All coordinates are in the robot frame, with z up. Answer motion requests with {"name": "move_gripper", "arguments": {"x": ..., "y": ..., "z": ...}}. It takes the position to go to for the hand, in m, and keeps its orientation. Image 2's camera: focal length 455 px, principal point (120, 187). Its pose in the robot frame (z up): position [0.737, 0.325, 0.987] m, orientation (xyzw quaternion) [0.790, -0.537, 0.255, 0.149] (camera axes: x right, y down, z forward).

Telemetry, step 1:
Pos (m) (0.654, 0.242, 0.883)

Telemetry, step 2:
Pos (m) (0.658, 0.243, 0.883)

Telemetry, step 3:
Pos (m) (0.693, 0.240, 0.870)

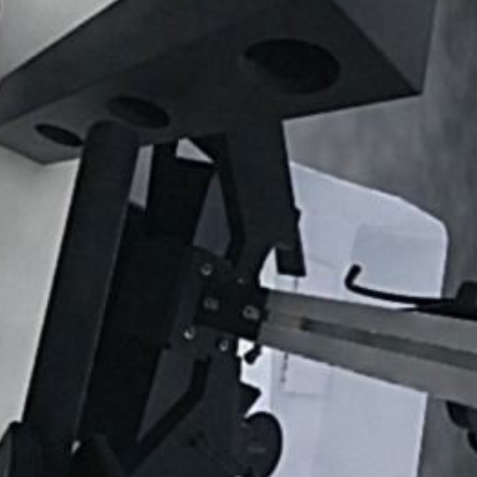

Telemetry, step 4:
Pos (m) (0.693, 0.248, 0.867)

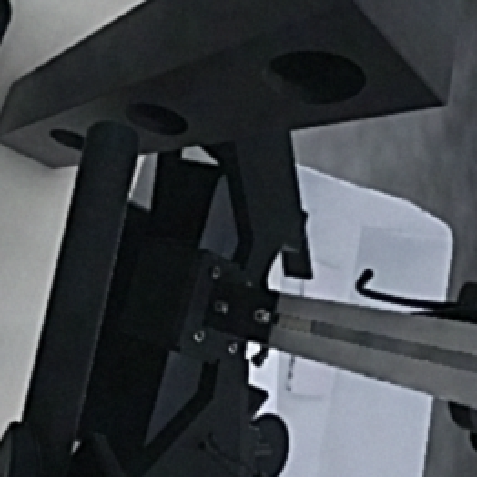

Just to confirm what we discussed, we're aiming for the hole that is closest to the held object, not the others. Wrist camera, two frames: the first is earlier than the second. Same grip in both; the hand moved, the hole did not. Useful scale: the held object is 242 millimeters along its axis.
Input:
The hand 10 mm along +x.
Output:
{"name": "move_gripper", "arguments": {"x": 0.703, "y": 0.248, "z": 0.867}}

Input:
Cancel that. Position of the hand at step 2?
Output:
(0.658, 0.243, 0.883)
